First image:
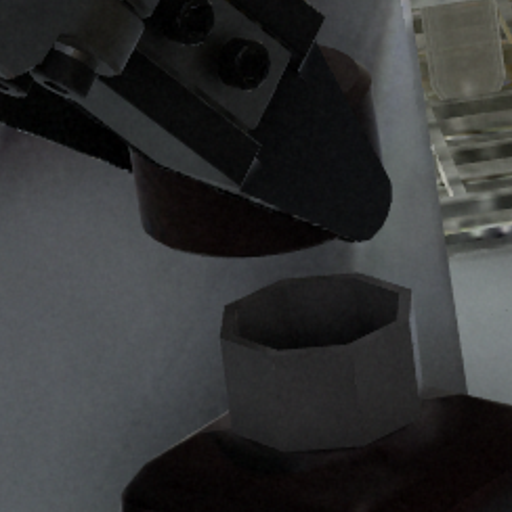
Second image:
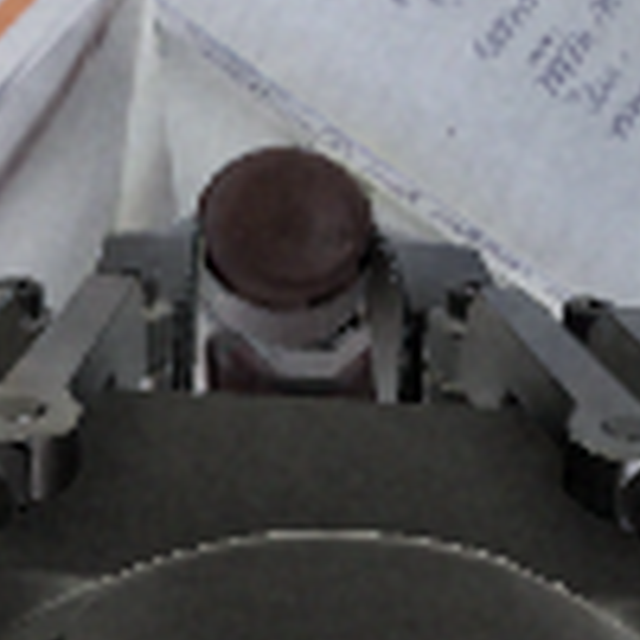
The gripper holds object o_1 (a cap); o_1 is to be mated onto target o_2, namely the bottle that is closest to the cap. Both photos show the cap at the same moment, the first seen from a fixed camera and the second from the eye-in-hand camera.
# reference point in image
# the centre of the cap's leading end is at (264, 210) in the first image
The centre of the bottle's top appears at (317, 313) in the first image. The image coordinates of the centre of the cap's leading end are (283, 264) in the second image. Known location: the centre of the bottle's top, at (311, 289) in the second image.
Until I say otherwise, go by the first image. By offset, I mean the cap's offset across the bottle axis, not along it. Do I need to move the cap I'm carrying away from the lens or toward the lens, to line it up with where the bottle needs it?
I need to move it toward the lens.
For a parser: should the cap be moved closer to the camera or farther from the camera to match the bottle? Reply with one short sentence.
It should be moved closer to the camera.
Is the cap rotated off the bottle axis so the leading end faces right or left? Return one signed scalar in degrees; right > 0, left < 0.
0
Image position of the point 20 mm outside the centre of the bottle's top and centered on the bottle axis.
(296, 147)
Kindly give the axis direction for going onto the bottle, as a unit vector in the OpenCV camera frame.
[0.12, 0.92, 0.37]
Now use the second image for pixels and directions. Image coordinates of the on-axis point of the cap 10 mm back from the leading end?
(286, 236)
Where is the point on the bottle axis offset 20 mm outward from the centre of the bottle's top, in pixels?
(318, 235)
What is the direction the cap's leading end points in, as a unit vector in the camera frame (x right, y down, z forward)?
[-0.02, 0.57, 0.82]
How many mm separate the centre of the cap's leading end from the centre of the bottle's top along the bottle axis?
11.9 mm
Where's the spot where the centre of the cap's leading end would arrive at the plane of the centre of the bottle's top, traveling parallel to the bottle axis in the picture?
(281, 295)
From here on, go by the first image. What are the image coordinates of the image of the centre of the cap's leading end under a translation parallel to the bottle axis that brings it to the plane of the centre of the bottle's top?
(277, 308)
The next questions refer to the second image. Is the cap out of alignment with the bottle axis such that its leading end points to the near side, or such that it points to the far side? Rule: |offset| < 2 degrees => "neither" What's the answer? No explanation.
neither
